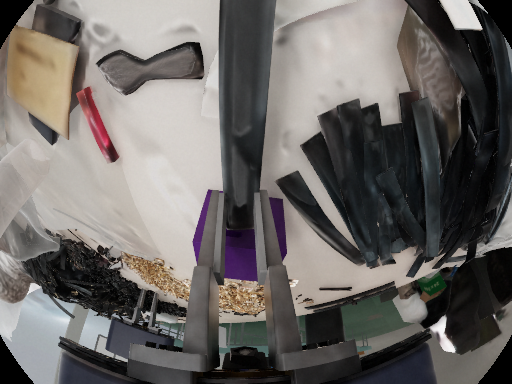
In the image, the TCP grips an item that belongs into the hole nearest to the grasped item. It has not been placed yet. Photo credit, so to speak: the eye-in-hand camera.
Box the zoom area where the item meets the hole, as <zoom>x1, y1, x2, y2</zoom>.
<zoom>170, 140, 290, 260</zoom>
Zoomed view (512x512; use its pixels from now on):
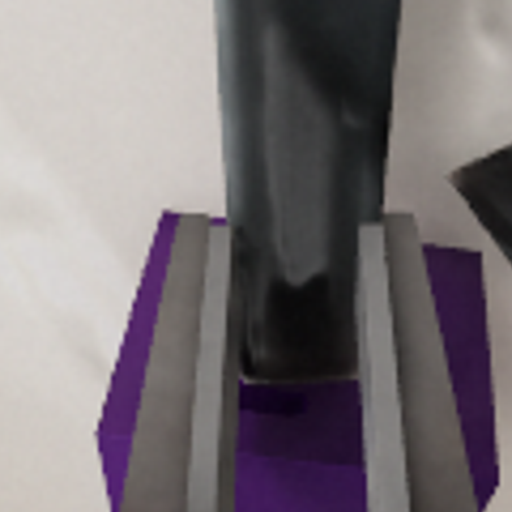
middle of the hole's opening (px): (239, 397)
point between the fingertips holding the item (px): (297, 265)
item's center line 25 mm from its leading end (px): (304, 273)
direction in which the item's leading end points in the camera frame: [-0.06, 0.73, 0.68]
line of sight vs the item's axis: 36.6°
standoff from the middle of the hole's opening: 5.1 mm
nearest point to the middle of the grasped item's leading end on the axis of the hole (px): (240, 379)
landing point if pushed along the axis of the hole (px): (301, 394)

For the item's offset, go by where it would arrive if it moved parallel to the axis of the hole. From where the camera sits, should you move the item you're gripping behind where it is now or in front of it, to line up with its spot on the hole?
In front

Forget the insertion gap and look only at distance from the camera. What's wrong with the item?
Too far from the camera.

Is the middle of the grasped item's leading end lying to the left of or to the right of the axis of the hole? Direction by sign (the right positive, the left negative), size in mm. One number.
10.5

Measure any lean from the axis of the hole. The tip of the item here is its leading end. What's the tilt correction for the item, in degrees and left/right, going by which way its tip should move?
4.8° left

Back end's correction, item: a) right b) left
a

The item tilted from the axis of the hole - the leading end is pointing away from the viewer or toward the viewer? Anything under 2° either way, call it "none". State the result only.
none

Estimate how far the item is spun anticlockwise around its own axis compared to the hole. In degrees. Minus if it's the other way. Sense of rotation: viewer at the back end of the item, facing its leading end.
7.2

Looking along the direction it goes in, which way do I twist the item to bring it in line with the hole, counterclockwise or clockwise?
Twist it 7.2° clockwise.
